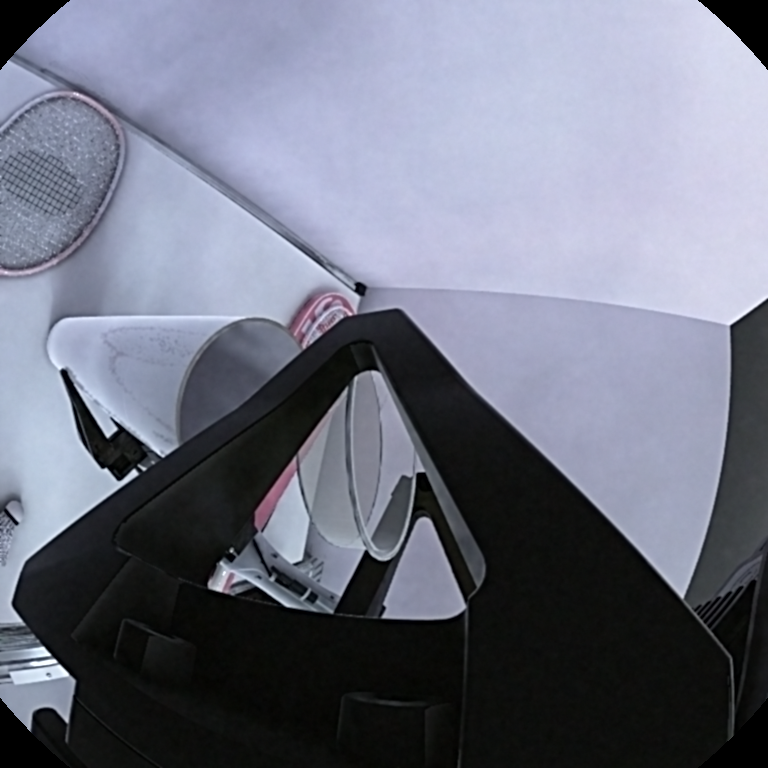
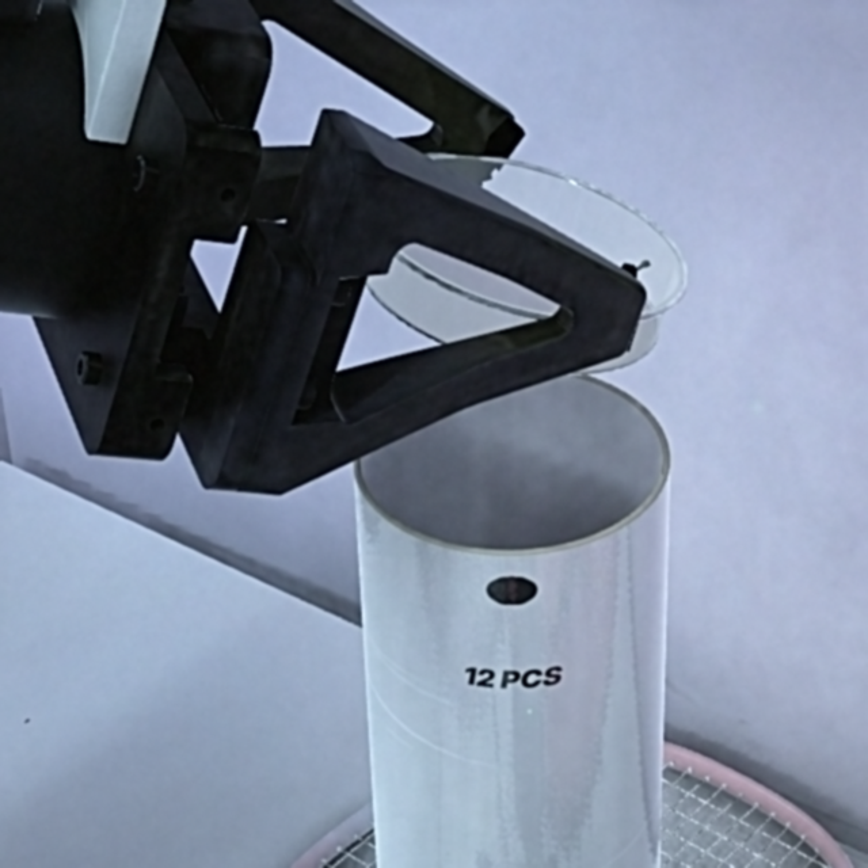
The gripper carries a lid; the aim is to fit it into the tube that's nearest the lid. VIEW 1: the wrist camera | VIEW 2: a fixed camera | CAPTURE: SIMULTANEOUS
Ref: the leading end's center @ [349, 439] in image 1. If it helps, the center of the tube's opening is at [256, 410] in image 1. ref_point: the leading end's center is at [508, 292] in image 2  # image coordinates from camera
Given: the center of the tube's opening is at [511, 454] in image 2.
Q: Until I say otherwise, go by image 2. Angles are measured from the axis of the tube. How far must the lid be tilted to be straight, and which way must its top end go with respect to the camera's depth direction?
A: 6 degrees, top end toward the camera

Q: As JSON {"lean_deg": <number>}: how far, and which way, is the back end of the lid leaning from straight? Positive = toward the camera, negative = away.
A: {"lean_deg": -6}

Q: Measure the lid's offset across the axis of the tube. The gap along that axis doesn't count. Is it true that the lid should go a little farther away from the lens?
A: Yes

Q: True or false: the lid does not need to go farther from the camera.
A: False

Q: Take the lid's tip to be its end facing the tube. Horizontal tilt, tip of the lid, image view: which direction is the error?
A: Left
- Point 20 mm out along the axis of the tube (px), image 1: [296, 422]
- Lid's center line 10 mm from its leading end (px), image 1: [383, 439]
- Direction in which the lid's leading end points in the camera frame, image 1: [-0.96, 0.06, 0.27]
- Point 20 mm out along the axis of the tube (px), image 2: [509, 374]
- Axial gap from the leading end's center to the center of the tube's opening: 40.3 mm
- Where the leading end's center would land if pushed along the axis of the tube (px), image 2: [511, 457]
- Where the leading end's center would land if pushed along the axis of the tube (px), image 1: [256, 412]

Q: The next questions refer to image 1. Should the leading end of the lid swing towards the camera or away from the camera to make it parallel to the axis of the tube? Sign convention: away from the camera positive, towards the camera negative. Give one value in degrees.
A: 8

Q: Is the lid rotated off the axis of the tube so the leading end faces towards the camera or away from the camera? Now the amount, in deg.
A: Towards, 8 deg

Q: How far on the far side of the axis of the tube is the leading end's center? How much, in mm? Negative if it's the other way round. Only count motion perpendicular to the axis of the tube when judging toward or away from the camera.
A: 0.6

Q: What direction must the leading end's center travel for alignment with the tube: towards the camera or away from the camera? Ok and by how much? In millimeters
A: Towards, 0.6 mm
